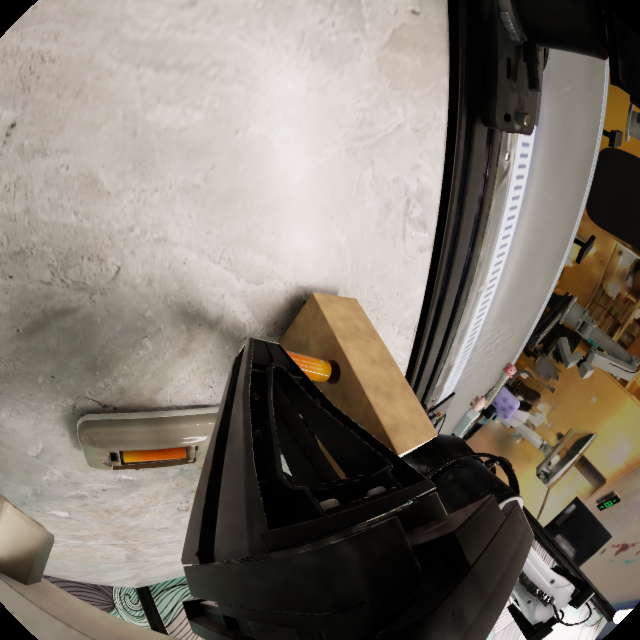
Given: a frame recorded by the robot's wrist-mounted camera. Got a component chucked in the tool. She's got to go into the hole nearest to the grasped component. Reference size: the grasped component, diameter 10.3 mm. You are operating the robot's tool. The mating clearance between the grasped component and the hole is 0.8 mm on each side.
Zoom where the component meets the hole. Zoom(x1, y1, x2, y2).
zoom(250, 330, 350, 430)
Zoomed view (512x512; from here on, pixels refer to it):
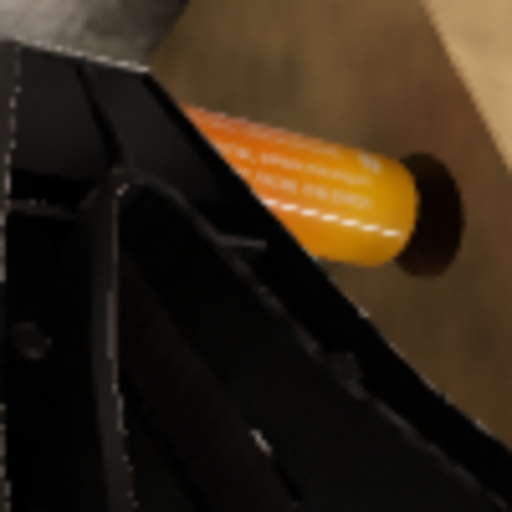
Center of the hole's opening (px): (420, 215)
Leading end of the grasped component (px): (383, 212)
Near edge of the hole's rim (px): (463, 212)
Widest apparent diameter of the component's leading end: 110 px
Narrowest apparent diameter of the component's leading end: 73 px
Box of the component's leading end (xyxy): [346, 158, 422, 267]
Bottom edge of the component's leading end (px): (379, 267)
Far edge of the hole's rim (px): (379, 219)
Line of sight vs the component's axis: 49°
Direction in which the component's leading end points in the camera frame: [0.74, 0.27, 0.61]
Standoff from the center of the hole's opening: 3.1 mm
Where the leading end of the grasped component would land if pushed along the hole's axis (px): (408, 210)

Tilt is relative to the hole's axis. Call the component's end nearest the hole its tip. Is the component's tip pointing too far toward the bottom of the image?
Yes

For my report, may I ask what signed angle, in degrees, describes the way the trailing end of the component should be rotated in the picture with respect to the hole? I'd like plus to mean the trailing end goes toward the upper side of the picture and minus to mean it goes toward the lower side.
-12°

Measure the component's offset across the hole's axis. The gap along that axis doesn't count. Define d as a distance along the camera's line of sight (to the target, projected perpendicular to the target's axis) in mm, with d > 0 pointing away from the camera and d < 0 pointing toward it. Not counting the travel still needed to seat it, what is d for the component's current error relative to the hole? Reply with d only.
1.5

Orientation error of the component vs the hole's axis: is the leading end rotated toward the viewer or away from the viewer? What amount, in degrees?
Away, 2°

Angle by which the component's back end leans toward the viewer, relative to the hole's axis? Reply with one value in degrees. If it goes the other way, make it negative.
2
